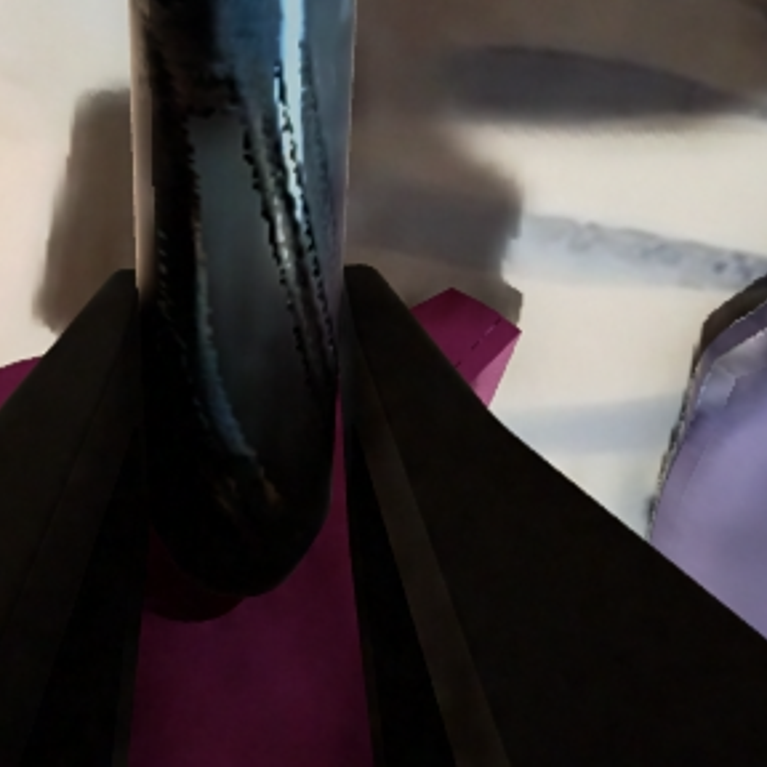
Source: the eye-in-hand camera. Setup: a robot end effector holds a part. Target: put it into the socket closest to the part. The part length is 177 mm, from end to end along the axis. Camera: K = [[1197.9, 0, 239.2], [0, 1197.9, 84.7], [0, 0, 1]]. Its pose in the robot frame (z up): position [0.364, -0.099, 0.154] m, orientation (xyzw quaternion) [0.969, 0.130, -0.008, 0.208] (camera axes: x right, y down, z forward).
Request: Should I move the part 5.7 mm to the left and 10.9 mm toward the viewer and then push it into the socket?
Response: No. That move goes the wrong way. Tilt the part's back end 16 deg to the right and 3 deg toward the viewer, pivoting on its leading end. Shift the part 5.7 mm to the left and 10.9 mm away from the viewer. Then slide it straight in.

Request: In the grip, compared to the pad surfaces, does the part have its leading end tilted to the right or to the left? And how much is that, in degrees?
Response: 1 deg left

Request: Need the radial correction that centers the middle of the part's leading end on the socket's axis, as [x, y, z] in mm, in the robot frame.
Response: [-4.1, 0.0, -11.6]

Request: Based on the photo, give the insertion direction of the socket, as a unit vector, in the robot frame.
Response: [0.00, -1.00, 0.00]

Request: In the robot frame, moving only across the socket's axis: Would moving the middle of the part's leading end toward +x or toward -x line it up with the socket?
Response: -x
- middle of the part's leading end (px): (236, 544)
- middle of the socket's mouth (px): (177, 545)
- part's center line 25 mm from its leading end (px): (233, 315)
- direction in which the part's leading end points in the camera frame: [0.01, 0.95, 0.32]
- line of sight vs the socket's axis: 45 deg
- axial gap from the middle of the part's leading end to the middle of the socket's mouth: 13.5 mm
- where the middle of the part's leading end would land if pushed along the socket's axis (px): (203, 640)
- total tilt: 16 deg
